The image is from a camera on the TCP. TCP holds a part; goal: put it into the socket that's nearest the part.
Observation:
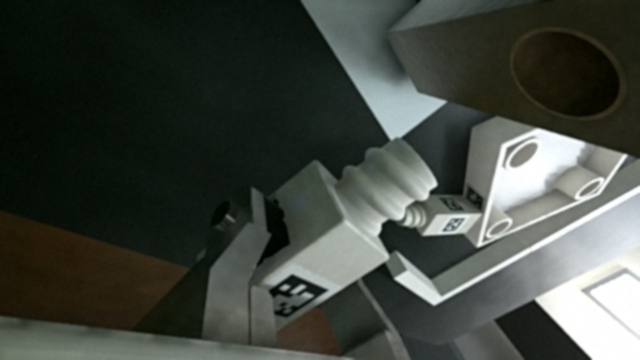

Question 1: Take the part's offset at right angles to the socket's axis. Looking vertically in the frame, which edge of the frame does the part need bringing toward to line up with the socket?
The bottom edge
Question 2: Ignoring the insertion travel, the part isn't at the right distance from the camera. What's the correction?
Bring it closer to the camera.
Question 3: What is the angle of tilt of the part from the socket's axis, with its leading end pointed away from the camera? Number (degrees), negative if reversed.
1
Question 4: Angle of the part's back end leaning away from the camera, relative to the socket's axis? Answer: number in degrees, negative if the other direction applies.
-1
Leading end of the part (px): [415, 160]
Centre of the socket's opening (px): [557, 77]
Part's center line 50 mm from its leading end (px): [297, 246]
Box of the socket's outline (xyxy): [513, 31, 619, 116]
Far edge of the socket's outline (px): [529, 95]
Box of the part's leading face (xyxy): [396, 136, 437, 185]
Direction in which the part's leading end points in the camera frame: [0.77, -0.60, -0.20]
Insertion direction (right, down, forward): [0.76, -0.61, -0.22]
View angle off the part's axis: 81 deg
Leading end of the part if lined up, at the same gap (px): [425, 170]
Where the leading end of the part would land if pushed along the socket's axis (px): [539, 70]
